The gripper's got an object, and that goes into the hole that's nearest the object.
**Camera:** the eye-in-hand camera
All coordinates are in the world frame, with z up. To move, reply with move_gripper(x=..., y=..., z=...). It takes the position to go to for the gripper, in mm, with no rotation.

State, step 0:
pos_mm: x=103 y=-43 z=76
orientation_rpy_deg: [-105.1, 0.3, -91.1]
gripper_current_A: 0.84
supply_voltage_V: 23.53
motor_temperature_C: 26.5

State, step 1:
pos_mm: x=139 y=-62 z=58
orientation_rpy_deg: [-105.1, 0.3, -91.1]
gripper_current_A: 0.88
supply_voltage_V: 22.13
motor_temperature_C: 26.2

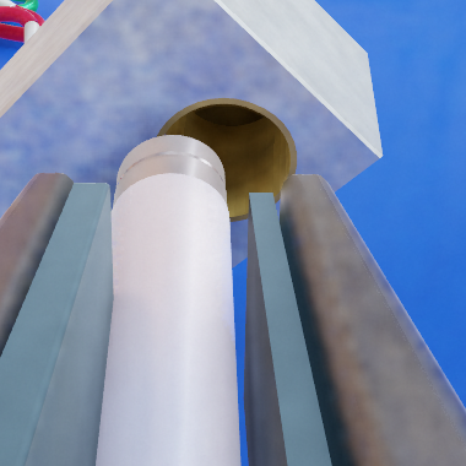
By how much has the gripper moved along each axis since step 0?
x=36 y=-19 z=-18
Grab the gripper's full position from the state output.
x=139 y=-62 z=58
